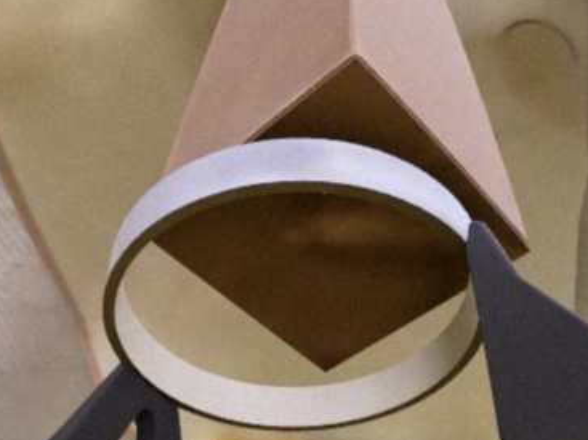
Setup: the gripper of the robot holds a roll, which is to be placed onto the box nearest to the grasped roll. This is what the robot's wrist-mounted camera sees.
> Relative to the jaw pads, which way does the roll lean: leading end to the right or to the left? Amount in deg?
0 deg
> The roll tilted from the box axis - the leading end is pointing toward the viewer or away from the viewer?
toward
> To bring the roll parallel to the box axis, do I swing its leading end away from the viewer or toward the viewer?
away
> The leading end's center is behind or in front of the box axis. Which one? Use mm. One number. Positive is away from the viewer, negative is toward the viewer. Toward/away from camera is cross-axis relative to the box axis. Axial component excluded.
6.6
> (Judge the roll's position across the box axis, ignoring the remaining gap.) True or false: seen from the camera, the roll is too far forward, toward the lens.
False
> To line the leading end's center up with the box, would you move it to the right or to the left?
right
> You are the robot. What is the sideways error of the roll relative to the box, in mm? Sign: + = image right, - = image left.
-8.7 mm
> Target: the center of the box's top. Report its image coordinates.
[338, 240]
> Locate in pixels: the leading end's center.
[296, 289]
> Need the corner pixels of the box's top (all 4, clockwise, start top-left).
[140, 234], [356, 55], [533, 251], [325, 374]
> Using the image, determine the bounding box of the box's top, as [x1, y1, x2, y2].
[140, 55, 533, 374]
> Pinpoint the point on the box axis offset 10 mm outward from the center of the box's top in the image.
[338, 269]
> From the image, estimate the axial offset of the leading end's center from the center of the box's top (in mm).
9.1 mm
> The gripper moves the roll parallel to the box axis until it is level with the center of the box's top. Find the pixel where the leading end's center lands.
[298, 262]
